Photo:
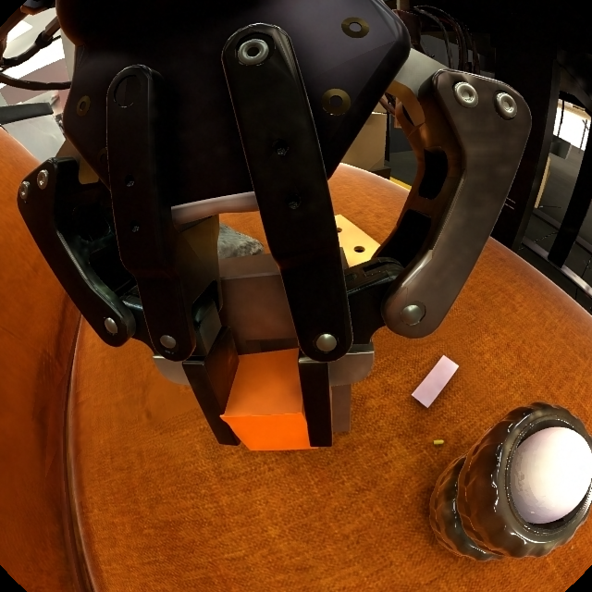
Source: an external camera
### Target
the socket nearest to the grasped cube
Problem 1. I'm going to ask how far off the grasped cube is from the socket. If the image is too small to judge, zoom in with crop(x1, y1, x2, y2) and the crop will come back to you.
crop(190, 270, 390, 470)
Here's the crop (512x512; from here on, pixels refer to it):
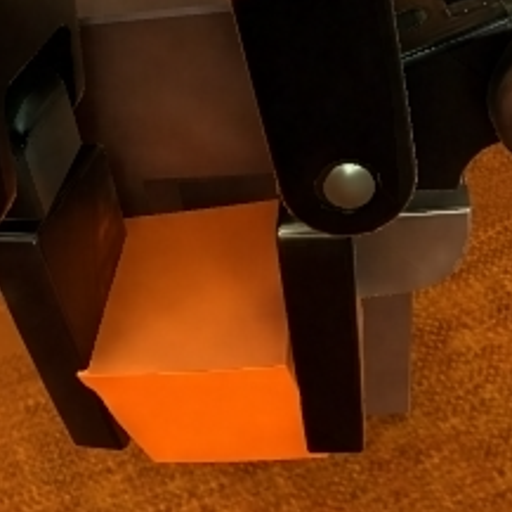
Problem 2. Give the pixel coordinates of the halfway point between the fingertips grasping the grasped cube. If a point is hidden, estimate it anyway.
x=218, y=395
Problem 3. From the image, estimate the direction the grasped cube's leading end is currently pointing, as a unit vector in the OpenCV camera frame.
[0.05, -0.57, 0.82]
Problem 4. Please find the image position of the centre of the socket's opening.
x=259, y=256
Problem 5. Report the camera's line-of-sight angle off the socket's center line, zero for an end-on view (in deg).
42.1 degrees
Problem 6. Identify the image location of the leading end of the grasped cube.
x=229, y=266
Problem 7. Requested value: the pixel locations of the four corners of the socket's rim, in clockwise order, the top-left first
x=142, y=179, x=354, y=167, x=363, y=320, x=182, y=325
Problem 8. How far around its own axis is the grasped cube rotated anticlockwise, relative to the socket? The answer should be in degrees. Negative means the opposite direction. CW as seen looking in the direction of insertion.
6.8
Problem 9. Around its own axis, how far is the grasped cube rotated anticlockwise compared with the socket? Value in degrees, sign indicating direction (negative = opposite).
6.8
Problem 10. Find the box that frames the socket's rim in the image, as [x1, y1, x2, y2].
[142, 167, 363, 325]
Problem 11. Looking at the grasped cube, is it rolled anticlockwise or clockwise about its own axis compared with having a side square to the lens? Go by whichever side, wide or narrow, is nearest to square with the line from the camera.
Anticlockwise
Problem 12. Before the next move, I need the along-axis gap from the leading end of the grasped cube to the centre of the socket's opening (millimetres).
2 mm
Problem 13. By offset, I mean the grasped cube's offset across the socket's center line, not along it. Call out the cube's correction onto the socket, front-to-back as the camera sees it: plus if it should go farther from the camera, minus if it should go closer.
-1 mm
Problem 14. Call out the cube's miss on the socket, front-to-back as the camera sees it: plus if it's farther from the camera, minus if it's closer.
+1 mm
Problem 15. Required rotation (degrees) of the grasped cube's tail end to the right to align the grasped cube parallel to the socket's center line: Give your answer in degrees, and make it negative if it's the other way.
-2.0
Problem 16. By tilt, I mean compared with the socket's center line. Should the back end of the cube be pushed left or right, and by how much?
Left, 2.0°
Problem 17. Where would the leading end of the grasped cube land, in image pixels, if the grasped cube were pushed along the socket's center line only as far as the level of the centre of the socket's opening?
x=230, y=256
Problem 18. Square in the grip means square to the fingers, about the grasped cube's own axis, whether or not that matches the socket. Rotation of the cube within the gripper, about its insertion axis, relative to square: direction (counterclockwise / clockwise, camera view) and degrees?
counterclockwise, 6.9°
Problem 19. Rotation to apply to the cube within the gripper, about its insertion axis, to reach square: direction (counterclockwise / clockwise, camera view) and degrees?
clockwise, 6.9°
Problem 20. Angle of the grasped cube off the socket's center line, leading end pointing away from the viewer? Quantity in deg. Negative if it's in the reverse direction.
-8.5
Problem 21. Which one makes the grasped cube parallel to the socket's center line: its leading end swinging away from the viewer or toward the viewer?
Away
